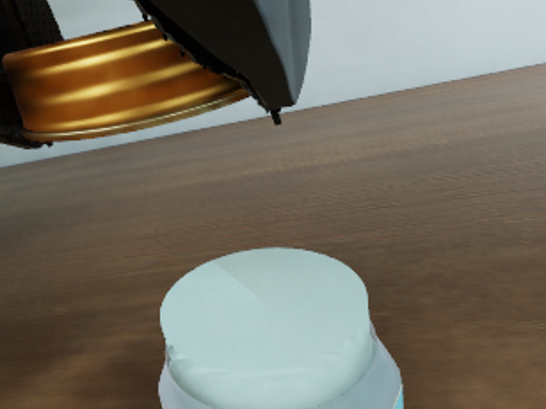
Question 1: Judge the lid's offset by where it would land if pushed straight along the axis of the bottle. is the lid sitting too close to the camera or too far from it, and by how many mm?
too far from the camera, 6.6 mm

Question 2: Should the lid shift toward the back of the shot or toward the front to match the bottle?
Toward the front

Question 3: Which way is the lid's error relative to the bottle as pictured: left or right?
Left

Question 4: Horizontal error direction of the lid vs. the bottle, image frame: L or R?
L

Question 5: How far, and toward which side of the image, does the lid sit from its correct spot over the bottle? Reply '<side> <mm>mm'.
left 11.0mm
